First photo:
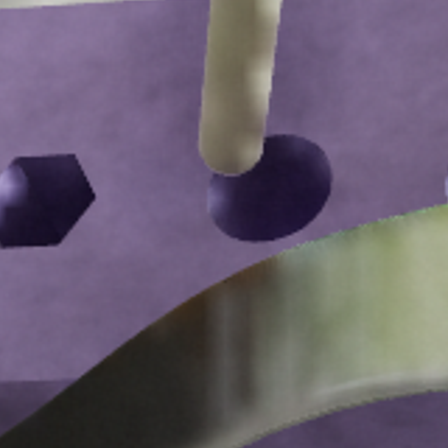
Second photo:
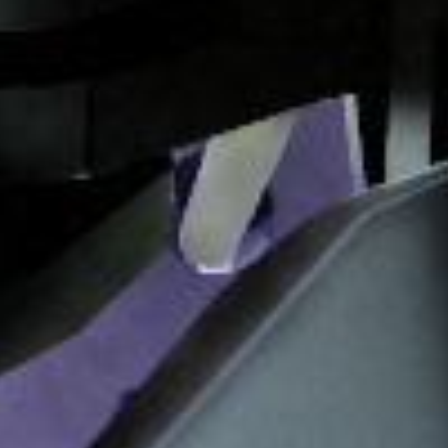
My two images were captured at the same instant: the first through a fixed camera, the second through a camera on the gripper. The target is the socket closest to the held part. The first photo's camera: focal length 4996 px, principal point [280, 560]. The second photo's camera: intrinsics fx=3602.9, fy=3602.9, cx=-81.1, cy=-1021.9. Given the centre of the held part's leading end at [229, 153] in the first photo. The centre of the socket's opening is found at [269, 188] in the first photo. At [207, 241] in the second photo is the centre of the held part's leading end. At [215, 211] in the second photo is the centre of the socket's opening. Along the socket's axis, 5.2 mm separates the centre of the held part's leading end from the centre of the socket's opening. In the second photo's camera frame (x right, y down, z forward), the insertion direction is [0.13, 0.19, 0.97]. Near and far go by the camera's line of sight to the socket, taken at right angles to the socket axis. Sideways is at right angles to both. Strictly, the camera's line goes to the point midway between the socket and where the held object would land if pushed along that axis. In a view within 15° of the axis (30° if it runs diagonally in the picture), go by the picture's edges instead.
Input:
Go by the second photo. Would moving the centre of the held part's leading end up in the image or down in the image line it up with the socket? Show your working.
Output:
Leading end at [207, 241], socket at [215, 211]
Gap along the axis ≈ 5.2 mm
Pushed straight in, it lands at [209, 233]
Its miss has a component of 21.4 px down in the image
Scale that way ≈ 11.2 px/mm
Offset = 21.4 / 11.2 = 1.9 mm
Final answer: Up
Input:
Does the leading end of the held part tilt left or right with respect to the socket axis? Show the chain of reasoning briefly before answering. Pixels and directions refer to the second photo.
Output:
Leading end at [207, 241]
30 mm back along its center line: [234, 172]
If it were straight, that would be at [189, 295]
The difference has a component of 46.2 px right
At about 11.87 px/mm, that's 46.2 / 11.87 = 3.9 mm
Its back end leans asin(3.9 / 30) = 7° that way, so its leading end points left
Final answer: Left
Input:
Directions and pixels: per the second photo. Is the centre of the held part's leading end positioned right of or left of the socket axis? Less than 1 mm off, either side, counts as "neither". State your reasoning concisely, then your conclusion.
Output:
Leading end at [207, 241], socket at [215, 211]
Gap along the axis ≈ 5.2 mm
Pushed straight in, it lands at [209, 233]
Its miss has a component of 6.0 px left
Scale that way ≈ 10.72 px/mm
Offset = 6.0 / 10.72 = 0.6 mm
Final answer: neither
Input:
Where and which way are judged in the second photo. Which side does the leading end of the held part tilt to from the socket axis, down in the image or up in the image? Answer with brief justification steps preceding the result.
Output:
Leading end at [207, 241]
30 mm back along its center line: [234, 172]
If it were straight, that would be at [189, 295]
The difference has a component of 120.6 px up in the image
At about 12.42 px/mm, that's 120.6 / 12.42 = 9.7 mm
Its back end leans asin(9.7 / 30) = 19° that way, so its leading end points down in the image
Final answer: Down
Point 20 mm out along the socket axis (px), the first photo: [200, 48]
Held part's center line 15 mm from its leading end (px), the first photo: [239, 57]
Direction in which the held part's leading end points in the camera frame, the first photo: [-0.06, 0.45, 0.89]
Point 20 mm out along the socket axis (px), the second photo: [204, 244]
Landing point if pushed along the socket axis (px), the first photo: [247, 189]
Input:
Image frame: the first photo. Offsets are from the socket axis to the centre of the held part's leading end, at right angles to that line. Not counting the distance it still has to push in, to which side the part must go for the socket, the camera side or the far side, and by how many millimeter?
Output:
To the camera side, 1.0 mm.
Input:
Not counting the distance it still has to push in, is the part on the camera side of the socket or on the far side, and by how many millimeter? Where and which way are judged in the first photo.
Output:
On the far side, 1.0 mm.
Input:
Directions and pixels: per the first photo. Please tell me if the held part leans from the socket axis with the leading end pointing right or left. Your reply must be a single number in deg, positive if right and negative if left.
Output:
-16
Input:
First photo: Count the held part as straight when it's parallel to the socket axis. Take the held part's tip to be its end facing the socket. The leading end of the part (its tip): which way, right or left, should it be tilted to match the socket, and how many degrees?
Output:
Right, 16°
